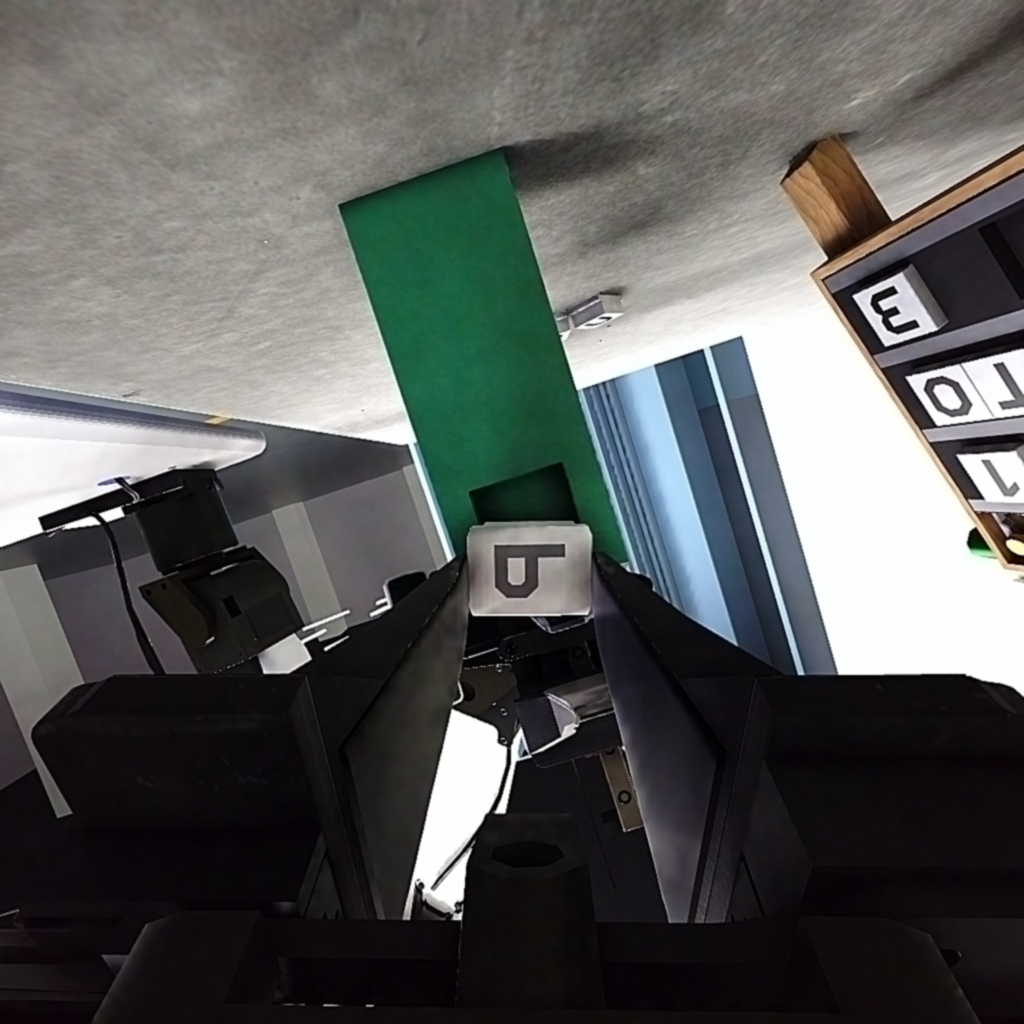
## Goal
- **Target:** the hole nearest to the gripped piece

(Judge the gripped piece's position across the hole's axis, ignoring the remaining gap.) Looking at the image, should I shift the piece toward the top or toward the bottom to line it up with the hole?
Shift it toward the top of the image.

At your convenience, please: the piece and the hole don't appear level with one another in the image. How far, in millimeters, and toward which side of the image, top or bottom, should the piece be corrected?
Toward the top, 10 mm

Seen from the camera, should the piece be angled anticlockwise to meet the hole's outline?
Yes

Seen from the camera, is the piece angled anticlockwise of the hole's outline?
No
